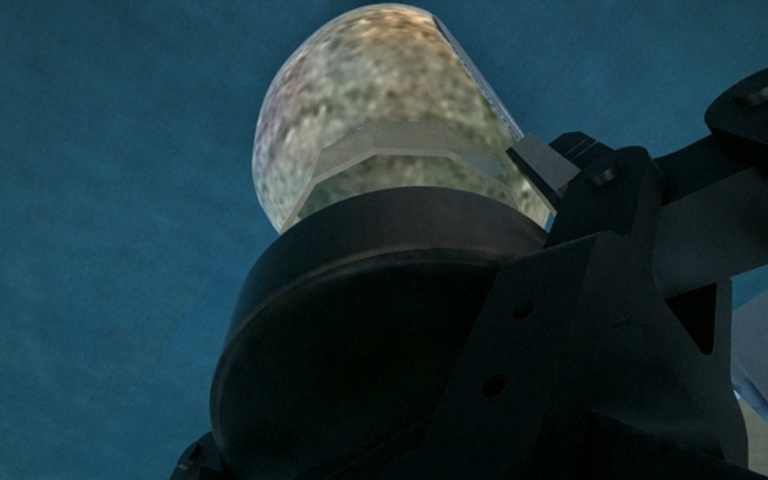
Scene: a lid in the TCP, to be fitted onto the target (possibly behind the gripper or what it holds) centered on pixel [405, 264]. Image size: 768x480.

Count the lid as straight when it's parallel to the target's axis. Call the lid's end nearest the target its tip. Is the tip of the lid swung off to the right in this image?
No.
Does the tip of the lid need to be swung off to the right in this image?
Yes.
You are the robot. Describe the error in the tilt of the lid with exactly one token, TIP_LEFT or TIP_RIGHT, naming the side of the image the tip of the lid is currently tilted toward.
TIP_LEFT
